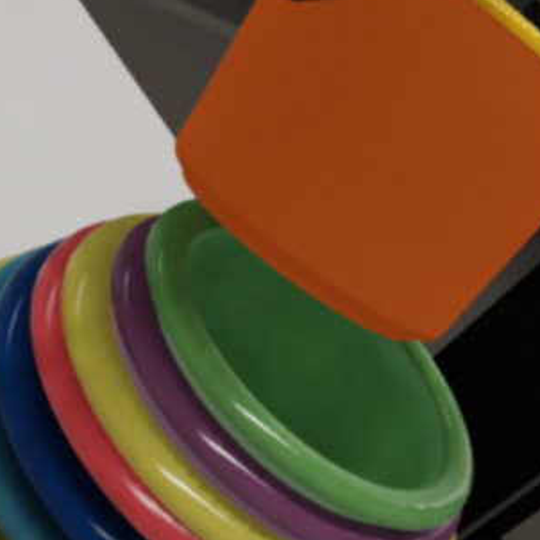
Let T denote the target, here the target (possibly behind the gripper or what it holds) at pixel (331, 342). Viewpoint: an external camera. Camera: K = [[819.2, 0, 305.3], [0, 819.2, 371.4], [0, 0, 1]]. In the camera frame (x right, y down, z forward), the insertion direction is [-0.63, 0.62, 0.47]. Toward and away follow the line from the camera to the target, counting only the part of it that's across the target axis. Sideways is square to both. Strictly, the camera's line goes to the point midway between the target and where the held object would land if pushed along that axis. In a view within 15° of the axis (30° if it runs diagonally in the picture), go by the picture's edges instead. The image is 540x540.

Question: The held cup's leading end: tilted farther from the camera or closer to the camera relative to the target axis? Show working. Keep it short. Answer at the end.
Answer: If it were straight, the held cup would be seen about 68° from end-on
It's seen about 80° from end-on
Its back end leans 80 - 68 = 12° farther from the camera, so its leading end points closer to the camera
So: Closer

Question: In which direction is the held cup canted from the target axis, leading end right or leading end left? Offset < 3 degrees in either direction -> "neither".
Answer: Right

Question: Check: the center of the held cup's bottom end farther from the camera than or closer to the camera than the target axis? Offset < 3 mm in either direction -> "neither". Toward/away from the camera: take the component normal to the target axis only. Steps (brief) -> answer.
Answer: Leading end at (301, 252), target at (331, 342)
Gap along the axis ≈ 5.8 mm
Pushed straight in, it lands at (274, 281)
Its miss has a component of 3.5 px farther from the camera
Scale that way ≈ 3.17 px/mm
Offset = 3.5 / 3.17 = 1.1 mm
So: neither

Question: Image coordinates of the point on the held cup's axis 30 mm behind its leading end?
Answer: (447, 52)

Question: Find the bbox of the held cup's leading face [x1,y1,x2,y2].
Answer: [171, 158, 422, 350]

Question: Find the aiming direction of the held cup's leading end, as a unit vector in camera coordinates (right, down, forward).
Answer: [-0.58, 0.76, 0.29]

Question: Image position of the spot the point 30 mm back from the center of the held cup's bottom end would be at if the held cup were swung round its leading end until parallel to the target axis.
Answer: (468, 71)

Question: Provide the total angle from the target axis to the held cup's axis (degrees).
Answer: 13 degrees
